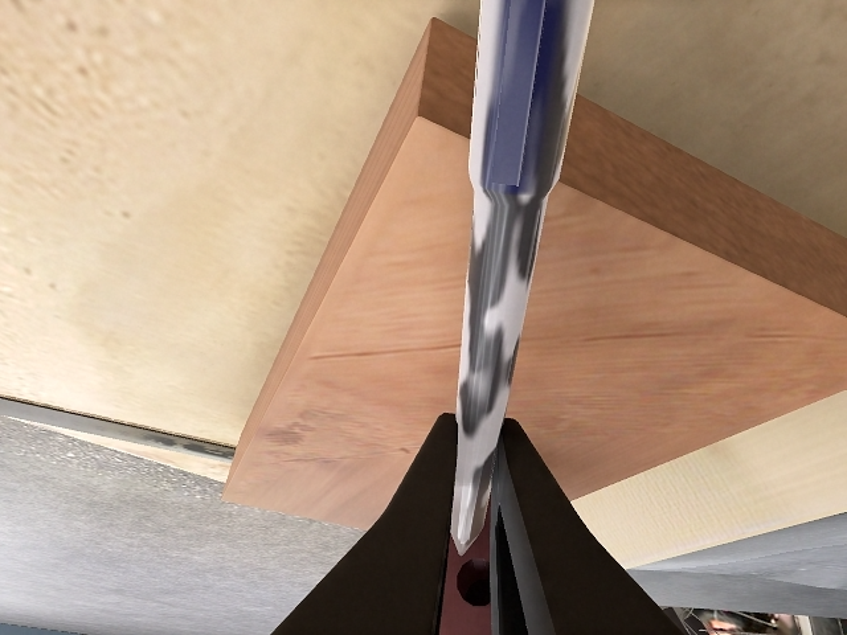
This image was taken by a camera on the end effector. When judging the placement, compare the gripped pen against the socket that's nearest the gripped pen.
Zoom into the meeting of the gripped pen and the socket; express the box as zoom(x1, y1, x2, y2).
zoom(360, 465, 530, 635)
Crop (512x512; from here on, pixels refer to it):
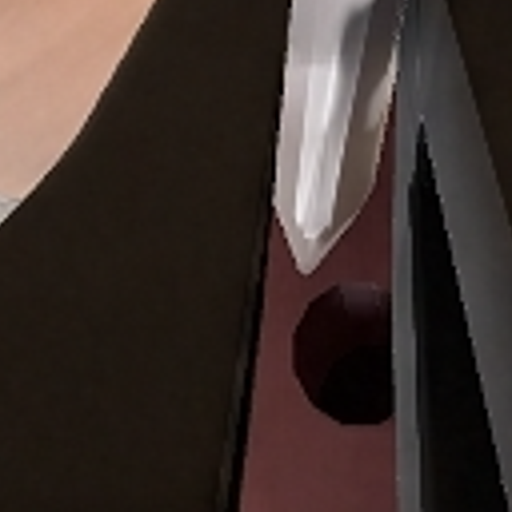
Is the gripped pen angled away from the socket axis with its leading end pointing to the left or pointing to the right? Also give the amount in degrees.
Left, 8.8°
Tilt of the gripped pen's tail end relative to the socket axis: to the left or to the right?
Right
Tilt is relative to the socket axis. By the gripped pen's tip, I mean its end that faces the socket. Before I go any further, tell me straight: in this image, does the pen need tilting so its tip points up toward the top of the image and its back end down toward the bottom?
Yes
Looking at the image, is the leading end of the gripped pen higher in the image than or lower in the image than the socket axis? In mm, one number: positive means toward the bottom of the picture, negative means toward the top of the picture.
-5.3
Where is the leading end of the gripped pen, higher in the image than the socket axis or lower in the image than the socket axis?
Higher
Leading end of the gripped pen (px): (305, 268)
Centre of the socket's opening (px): (358, 352)
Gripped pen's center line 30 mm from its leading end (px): (333, 69)
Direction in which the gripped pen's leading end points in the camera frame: [-0.01, 0.75, 0.66]
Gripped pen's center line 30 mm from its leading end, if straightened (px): (265, 153)
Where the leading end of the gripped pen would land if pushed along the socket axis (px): (310, 283)
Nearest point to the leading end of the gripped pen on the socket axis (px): (354, 339)
